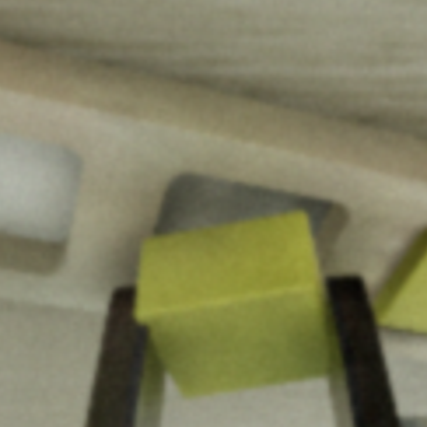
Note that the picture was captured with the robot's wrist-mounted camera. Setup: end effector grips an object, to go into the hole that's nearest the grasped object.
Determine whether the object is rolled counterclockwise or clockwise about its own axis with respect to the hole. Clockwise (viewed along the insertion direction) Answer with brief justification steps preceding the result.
Across its leading end, its midline runs from (165,283) to (317,257)
Matched to the hole, that would run from (163,259) to (312,280)
So it's rolled about 29° counterclockwise
Answer: Counterclockwise
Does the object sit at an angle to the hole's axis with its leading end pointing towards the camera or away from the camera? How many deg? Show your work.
Leading end at (240,270)
10 mm back along its center line: (242,316)
If it were straight, that would be at (240,314)
The difference has a component of 1.8 px away from the camera
At about 3.27 px/mm, that's 1.8 / 3.27 = 0.6 mm
Its rear end leans asin(0.6 / 10) = 3° that way, so its leading end points towards the camera
Answer: Towards, 3°
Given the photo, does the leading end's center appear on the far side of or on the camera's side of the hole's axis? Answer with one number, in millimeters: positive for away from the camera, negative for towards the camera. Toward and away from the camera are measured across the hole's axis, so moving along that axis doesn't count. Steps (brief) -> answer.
Leading end at (240,270), hole at (240,251)
Gap along the axis ≈ 3.2 mm
Pushed straight in, it lands at (240,257)
Its miss has a component of 6.2 px away from the camera
Scale that way ≈ 3.3 px/mm
Offset = 6.2 / 3.3 = 1.9 mm
Answer: 1.9
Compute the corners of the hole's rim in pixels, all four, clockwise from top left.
(172,168), (356,206), (294,317), (134,291)
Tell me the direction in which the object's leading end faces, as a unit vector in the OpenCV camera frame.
[-0.06, -0.63, 0.78]
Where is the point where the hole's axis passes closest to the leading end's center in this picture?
(240,264)
